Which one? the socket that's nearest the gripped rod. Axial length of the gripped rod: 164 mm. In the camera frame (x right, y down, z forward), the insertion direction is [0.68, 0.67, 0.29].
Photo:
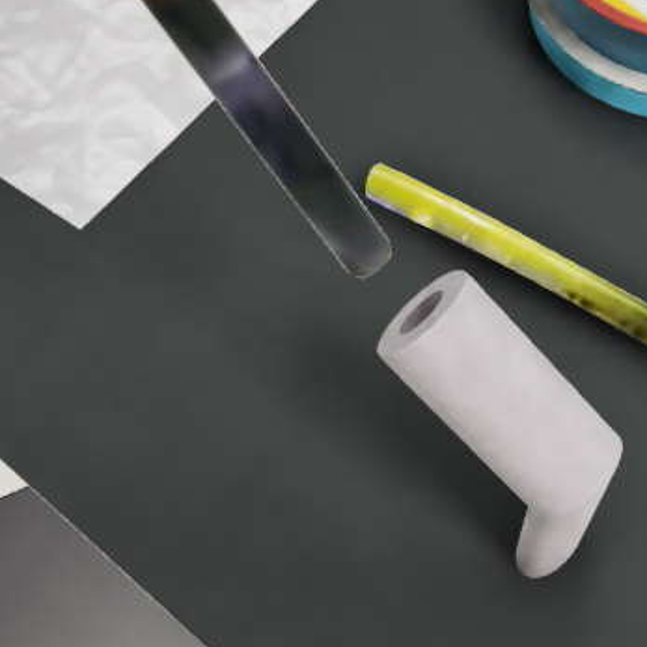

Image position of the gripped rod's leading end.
[375, 265]

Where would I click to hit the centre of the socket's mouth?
[420, 312]

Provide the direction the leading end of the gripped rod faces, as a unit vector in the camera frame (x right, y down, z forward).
[0.56, 0.71, 0.43]

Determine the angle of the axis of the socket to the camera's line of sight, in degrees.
74 degrees

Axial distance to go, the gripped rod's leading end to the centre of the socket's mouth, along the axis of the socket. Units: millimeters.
10 mm

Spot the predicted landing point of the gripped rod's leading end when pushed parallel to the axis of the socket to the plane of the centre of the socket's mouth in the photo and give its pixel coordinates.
[421, 313]

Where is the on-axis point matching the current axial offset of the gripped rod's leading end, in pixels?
[374, 264]

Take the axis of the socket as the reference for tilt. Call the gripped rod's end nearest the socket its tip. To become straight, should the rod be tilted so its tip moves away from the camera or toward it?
It should be tilted so its tip moves toward the camera.

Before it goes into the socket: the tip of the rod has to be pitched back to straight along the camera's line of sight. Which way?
Toward the lens

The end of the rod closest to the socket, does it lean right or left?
It leans left.

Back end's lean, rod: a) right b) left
a

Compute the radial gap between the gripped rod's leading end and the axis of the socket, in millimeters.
1 mm

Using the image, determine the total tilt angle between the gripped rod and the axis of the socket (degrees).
10 degrees
